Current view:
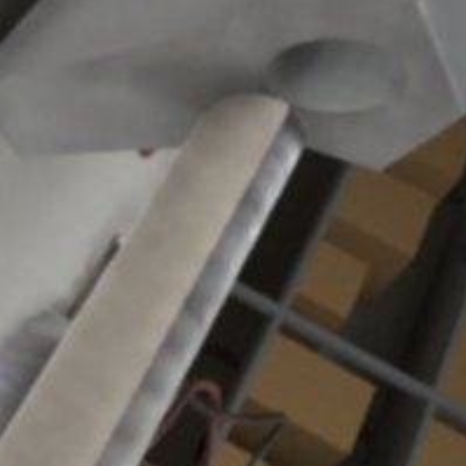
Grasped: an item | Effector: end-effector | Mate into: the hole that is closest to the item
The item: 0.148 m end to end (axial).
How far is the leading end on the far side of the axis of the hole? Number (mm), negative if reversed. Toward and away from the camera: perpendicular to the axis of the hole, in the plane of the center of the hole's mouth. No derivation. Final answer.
7
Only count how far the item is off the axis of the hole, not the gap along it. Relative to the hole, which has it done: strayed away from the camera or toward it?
away
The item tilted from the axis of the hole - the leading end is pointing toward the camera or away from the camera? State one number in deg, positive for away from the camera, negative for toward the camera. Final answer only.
1
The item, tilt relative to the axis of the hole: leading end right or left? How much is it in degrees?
Left, 1°
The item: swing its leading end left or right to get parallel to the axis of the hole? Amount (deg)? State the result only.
Right, 1°
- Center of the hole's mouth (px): (332, 77)
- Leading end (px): (256, 113)
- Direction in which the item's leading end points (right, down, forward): [0.44, -0.72, 0.54]
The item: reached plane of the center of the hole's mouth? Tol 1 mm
Yes
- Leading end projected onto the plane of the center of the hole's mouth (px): (259, 107)
